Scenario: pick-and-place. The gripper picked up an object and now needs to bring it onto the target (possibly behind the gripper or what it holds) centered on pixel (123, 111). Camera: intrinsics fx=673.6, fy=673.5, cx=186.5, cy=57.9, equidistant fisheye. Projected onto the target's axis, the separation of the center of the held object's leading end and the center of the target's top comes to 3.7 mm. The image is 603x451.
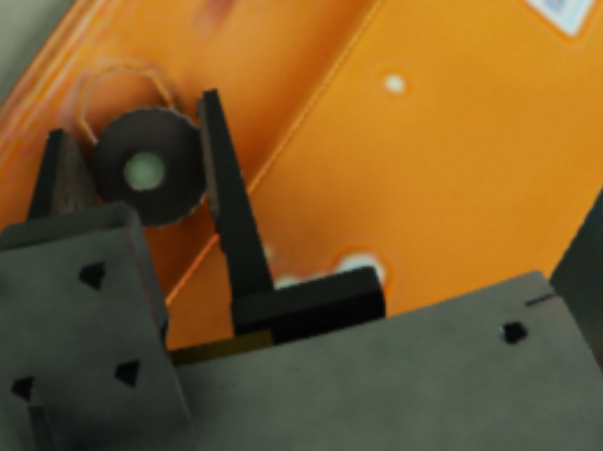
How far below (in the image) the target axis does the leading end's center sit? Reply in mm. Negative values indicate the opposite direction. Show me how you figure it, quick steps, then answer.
Leading end at (154, 165), target at (123, 111)
Gap along the axis ≈ 3.7 mm
Pushed straight on, it lands at (155, 165)
Its miss has a component of 53.5 px toward the bottom of the picture
Scale that way ≈ 3.28 px/mm
Offset = 53.5 / 3.28 = 16.3 mm
So: 16.3

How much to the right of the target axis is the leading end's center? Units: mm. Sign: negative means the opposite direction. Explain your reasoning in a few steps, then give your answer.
Leading end at (154, 165), target at (123, 111)
Gap along the axis ≈ 3.7 mm
Pushed straight on, it lands at (155, 165)
Its miss has a component of 31.7 px to the right
Scale that way ≈ 3.27 px/mm
Offset = 31.7 / 3.27 = 9.7 mm
So: 9.7

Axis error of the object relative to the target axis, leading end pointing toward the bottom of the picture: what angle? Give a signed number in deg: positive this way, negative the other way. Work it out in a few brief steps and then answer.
Leading end at (154, 165)
20 mm back along its center line: (142, 172)
If it were straight, that would be at (148, 169)
The difference has a component of 2.4 px toward the bottom of the picture
At about 3.69 px/mm, that's 2.4 / 3.69 = 0.7 mm
Its rear end leans asin(0.7 / 20) = 2° that way, so its leading end points toward the top of the picture
So: -2

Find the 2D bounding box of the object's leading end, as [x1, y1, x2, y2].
[95, 106, 214, 224]

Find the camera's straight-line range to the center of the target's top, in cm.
20.6 cm

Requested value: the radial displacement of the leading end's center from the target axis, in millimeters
19.0
